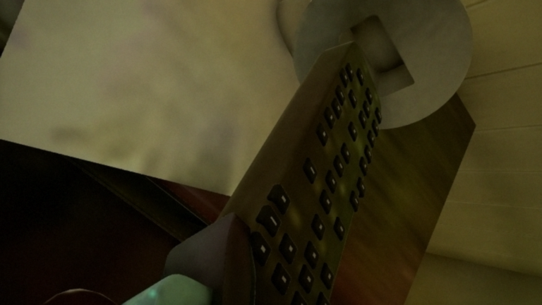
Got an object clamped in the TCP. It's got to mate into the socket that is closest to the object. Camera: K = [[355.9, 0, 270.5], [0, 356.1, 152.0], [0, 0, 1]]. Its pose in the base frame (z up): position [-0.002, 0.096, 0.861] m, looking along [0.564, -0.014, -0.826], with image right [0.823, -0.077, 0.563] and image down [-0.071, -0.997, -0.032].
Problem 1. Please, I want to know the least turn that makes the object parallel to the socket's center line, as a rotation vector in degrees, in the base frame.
[-3, 4, 1]
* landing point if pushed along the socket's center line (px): [358, 57]

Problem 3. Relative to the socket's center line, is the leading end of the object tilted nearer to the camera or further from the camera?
nearer
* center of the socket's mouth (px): [375, 59]
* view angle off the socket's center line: 25°

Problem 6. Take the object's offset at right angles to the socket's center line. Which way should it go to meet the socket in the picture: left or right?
Right

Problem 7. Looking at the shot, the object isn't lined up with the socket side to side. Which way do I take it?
Right
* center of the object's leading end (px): [353, 78]

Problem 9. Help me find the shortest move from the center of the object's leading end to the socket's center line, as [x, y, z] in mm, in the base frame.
[5.8, -2.3, 6.4]
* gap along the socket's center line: 23 mm

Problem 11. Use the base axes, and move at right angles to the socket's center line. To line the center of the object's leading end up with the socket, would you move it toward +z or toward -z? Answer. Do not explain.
+z

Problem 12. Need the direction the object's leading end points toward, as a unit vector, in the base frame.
[0.73, 0.59, -0.33]

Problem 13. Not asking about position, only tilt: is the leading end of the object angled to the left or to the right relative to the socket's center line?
right

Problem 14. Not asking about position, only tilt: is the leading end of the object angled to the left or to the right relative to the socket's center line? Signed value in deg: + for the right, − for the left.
5
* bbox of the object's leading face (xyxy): [327, 43, 380, 108]

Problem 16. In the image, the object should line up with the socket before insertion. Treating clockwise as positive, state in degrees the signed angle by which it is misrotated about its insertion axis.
+9°

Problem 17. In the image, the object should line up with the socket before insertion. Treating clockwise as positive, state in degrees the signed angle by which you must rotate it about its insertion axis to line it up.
-9°
